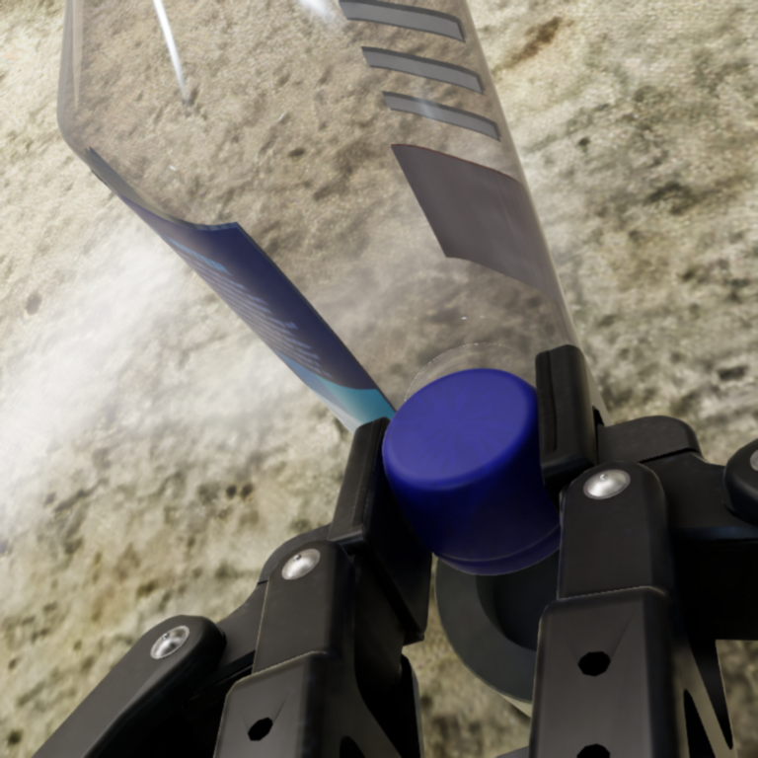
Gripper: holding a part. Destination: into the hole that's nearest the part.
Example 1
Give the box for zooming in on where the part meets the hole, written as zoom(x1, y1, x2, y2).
zoom(318, 250, 758, 690)
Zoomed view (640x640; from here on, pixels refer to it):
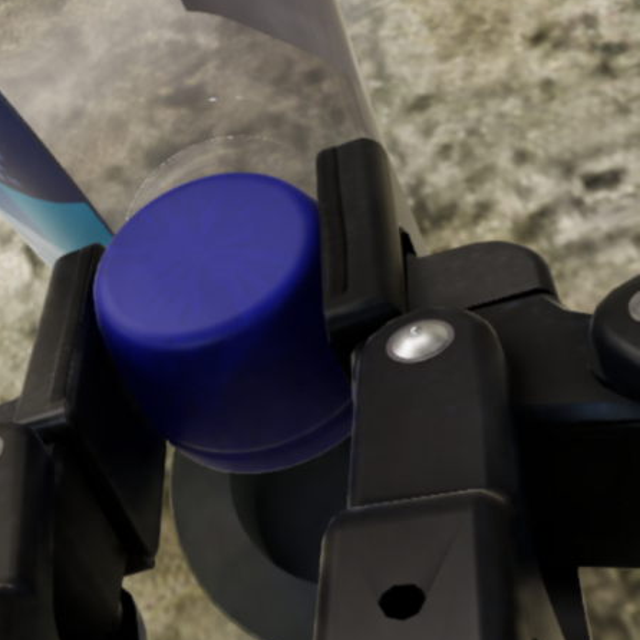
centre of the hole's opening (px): (340, 469)
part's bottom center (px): (271, 372)
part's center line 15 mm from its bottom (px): (230, 291)
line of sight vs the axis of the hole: 22 degrees
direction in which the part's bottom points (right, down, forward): [0.41, 0.71, 0.58]
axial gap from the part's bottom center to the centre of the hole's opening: 32.5 mm
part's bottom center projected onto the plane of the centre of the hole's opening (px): (332, 460)
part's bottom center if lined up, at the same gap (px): (280, 382)
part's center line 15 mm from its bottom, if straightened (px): (235, 320)
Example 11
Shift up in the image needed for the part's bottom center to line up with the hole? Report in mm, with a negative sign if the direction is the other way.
-1.5
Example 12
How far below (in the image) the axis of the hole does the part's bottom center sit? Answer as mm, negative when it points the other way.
-1.5
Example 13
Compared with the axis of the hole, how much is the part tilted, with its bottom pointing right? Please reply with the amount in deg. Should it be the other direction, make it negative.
2
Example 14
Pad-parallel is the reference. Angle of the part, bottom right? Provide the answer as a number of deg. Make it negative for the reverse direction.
-2
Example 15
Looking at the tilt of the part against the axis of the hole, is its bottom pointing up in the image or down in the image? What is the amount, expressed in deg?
16 degrees down
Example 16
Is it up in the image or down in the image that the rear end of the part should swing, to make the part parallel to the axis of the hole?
down
